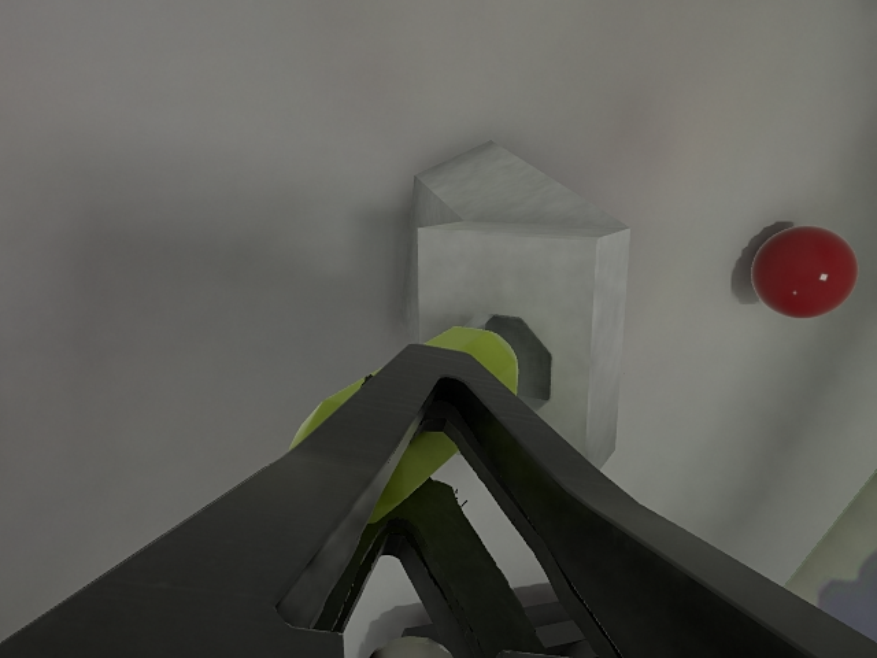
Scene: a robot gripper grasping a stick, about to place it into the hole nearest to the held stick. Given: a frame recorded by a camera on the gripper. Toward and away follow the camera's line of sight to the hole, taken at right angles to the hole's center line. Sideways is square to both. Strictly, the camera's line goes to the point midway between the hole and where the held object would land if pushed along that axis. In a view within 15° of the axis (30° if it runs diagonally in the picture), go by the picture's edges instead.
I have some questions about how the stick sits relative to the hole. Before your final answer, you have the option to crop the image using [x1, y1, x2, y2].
[430, 230, 660, 460]
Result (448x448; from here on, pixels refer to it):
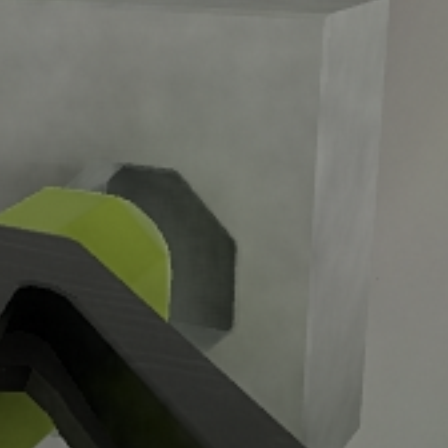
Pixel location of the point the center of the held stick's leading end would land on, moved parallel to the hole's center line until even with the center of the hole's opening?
[119, 252]
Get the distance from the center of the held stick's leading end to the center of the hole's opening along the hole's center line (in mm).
1.2
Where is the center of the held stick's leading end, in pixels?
[114, 255]
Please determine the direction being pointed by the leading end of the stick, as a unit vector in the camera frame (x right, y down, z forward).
[0.52, -0.29, 0.80]
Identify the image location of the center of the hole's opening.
[132, 269]
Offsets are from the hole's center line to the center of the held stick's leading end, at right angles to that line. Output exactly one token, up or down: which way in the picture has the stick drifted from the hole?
up
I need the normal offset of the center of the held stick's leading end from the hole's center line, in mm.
2.3
